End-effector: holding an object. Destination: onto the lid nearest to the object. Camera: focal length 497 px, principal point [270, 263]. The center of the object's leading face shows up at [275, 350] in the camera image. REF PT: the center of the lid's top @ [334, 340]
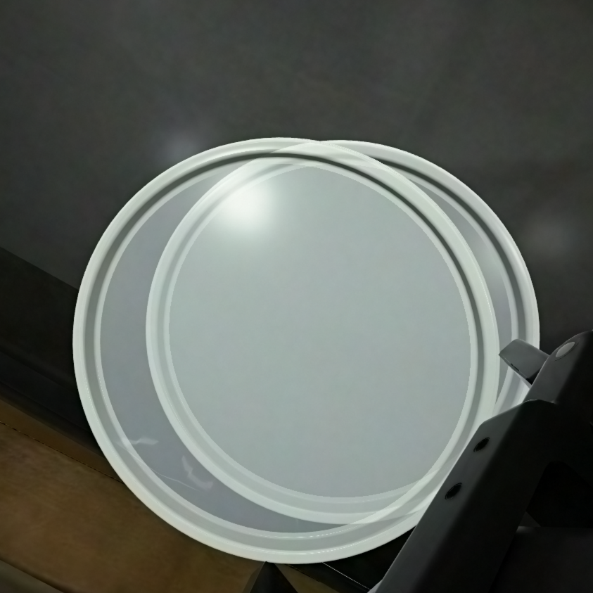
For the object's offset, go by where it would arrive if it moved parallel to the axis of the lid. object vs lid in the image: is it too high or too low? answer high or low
low
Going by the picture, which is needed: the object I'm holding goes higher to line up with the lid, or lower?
higher
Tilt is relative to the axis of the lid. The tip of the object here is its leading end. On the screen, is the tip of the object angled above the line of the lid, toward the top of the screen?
No
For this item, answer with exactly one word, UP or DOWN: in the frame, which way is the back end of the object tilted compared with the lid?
UP
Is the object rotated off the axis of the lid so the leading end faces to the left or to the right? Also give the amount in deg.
3° right
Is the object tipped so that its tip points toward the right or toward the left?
Its tip points toward the right.
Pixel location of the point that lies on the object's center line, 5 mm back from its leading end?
[272, 354]
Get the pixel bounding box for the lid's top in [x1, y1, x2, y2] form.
[144, 140, 540, 526]
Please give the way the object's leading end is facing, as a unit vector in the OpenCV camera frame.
[0.17, -0.07, 0.98]
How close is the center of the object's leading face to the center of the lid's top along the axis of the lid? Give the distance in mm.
Unclear from nearly end-on: probably 0 to 14 mm. A side view would help.
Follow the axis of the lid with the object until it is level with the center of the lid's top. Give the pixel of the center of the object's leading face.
[278, 343]
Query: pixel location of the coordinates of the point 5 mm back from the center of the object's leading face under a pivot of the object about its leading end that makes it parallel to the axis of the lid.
[273, 355]
